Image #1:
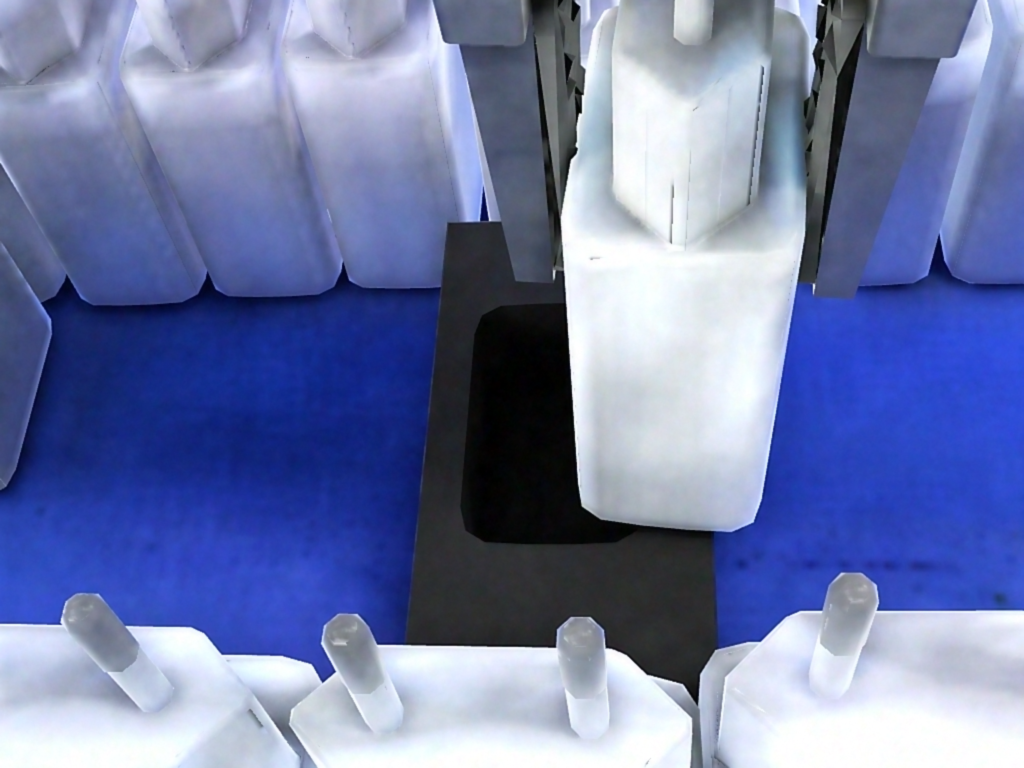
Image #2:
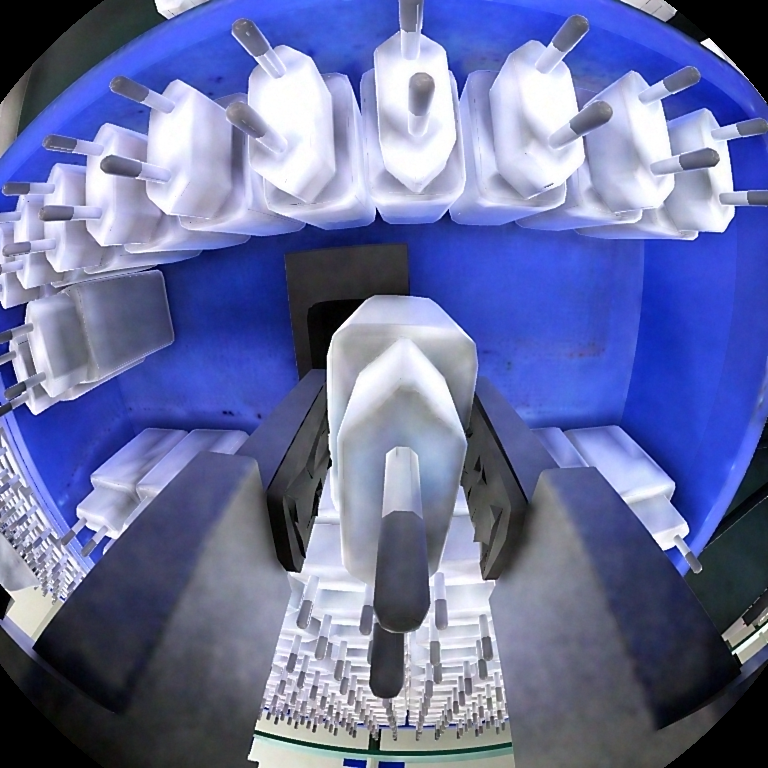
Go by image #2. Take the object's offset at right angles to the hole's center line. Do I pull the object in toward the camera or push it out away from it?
Push it out away from the camera, 7 mm.
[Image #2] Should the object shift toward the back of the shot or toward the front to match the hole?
Toward the back
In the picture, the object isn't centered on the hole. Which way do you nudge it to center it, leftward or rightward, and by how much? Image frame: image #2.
Leftward, 16 mm
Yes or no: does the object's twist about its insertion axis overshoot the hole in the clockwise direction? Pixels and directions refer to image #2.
Yes
